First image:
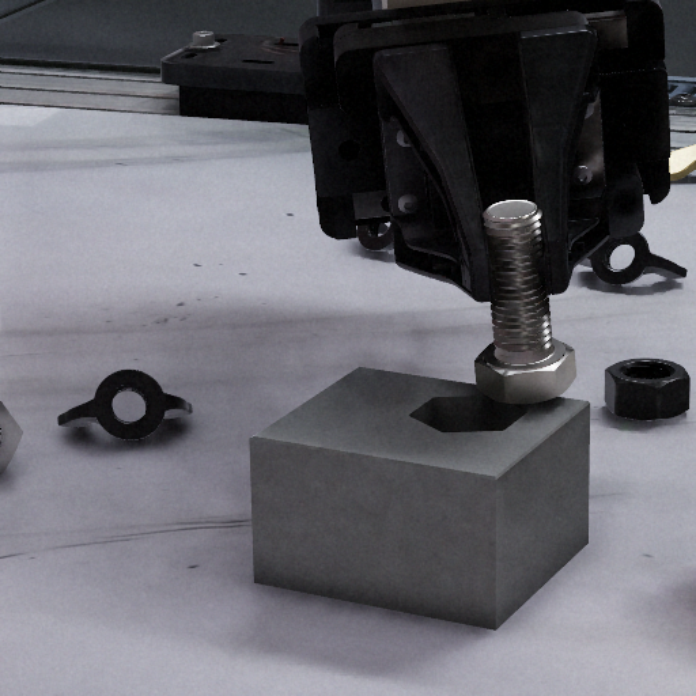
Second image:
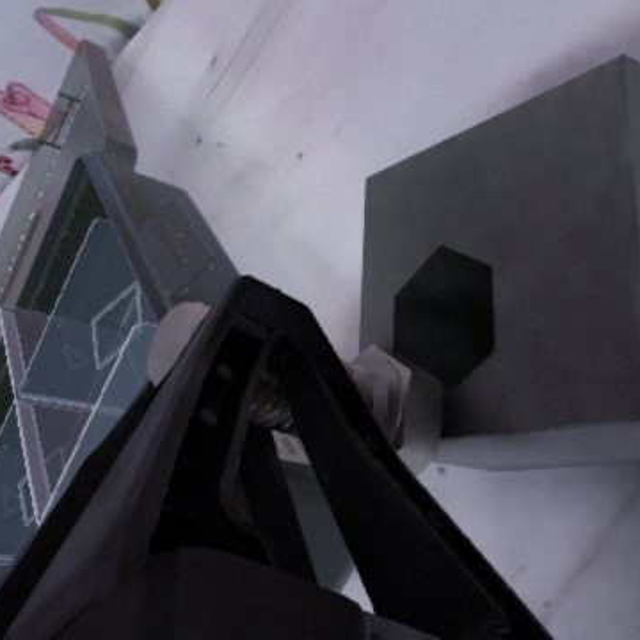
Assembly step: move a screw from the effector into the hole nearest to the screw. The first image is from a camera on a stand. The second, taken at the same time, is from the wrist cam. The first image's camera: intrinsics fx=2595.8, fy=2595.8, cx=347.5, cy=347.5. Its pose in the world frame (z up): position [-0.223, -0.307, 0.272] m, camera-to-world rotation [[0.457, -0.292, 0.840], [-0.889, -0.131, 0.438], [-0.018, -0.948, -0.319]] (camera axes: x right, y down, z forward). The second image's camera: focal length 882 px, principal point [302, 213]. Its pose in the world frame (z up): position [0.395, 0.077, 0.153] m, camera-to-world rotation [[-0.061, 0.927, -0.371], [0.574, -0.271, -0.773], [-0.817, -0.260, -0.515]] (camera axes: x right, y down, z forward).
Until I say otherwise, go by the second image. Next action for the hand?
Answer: Tilt the screw's back end 7° toward the bottom of the picture, pivoting on its leading end. Move the screw 0.0207 m toward the top of the picture and 0.0027 m to the near side. Then push it straight in.
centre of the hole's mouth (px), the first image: [467, 413]
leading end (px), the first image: [527, 386]
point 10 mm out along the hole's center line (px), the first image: [467, 377]
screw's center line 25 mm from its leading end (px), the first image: [519, 299]
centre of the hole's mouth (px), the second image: [440, 321]
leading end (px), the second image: [398, 426]
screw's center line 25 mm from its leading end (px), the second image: [293, 388]
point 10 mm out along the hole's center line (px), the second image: [400, 310]
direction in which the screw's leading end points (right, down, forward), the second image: [0.78, 0.38, 0.49]
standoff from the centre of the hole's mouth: 0.0026 m
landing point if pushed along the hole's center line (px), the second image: [409, 428]
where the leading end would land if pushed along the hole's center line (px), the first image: [526, 395]
